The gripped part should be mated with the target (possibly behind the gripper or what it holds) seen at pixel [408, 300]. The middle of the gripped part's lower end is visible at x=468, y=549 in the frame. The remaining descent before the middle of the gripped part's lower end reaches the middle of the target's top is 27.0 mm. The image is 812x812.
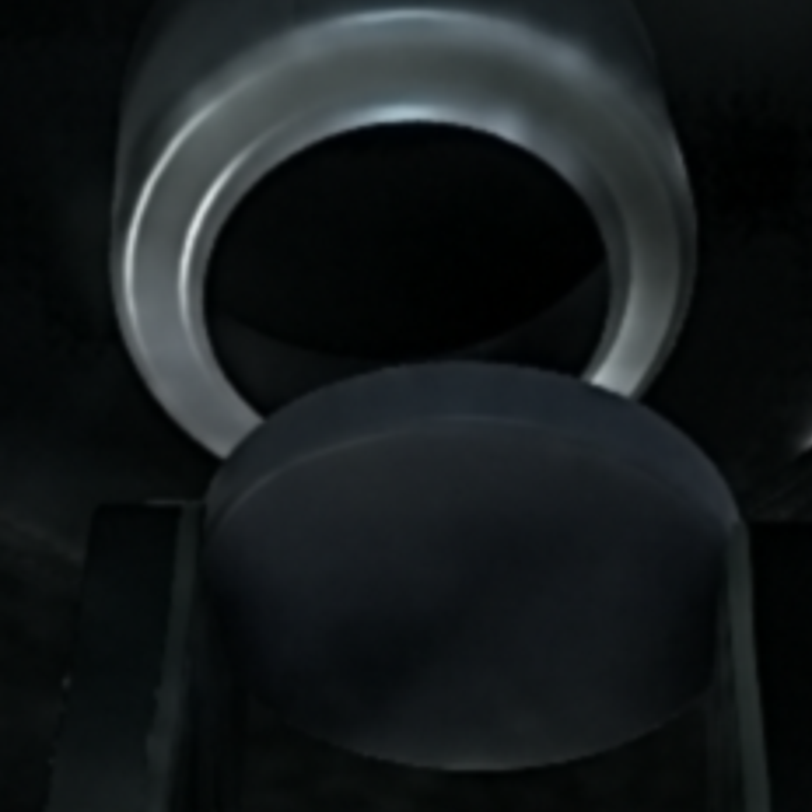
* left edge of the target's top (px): x=192, y=328
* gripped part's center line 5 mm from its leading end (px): x=466, y=610
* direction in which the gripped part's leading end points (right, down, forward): [0.06, -0.75, 0.66]
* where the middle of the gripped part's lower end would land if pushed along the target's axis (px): x=437, y=318
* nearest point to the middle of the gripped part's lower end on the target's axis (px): x=434, y=530
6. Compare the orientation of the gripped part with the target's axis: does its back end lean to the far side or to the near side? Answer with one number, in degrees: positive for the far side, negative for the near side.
8
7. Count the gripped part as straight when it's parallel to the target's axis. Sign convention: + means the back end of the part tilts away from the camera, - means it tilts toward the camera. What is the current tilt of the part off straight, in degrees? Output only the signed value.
+8
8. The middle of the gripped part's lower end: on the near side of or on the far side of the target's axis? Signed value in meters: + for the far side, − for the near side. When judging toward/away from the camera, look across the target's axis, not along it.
0.0019
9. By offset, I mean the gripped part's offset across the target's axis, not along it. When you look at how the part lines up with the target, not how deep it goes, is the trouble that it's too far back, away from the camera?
Yes
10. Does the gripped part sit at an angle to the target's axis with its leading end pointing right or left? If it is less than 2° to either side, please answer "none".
right
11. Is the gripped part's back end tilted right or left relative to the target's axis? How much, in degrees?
left, 7°
